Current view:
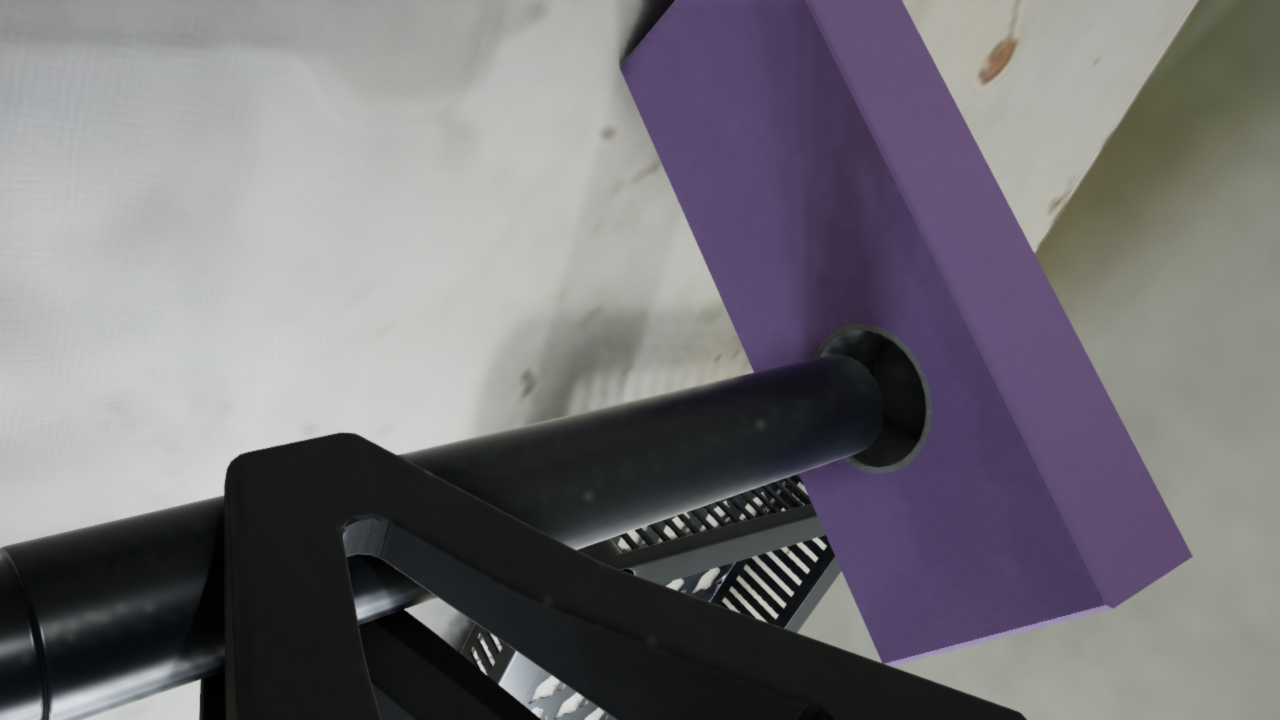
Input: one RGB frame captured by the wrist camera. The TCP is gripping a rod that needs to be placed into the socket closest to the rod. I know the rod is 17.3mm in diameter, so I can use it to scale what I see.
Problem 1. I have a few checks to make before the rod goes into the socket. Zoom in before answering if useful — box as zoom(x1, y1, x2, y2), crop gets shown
zoom(590, 180, 1050, 640)
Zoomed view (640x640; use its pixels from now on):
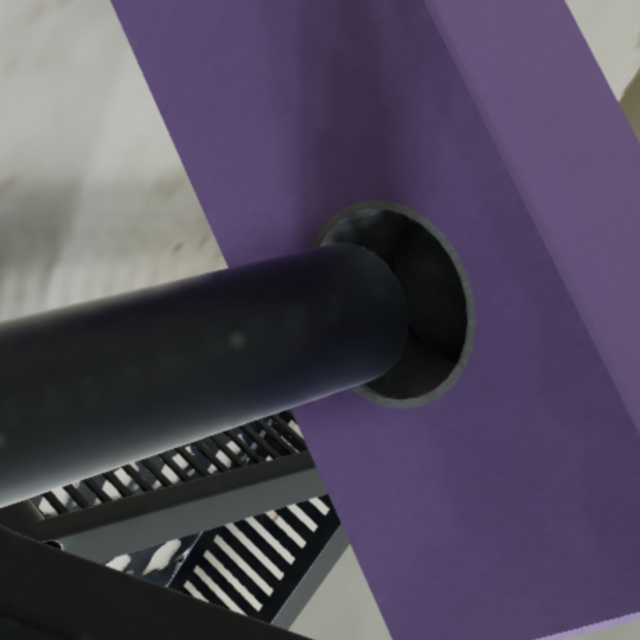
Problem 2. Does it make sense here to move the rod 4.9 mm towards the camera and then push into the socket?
No. Tilt the rod's tail end 3° away from the camera, pivoting on its leading end. Then make that move, and push it straight in.
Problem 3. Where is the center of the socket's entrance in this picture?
[384, 304]
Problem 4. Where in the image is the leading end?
[349, 312]
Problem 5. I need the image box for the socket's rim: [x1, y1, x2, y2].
[310, 209, 466, 399]
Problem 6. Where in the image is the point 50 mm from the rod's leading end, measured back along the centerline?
[47, 398]
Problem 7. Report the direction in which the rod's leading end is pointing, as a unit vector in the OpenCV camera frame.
[0.73, -0.14, 0.67]
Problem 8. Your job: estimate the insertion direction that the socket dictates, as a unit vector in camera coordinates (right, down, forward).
[0.76, -0.16, 0.63]
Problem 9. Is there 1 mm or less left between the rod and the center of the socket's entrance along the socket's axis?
yes
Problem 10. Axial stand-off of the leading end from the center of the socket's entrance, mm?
0.8 mm
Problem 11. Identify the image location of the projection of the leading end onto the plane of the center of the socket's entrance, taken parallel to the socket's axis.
[353, 310]
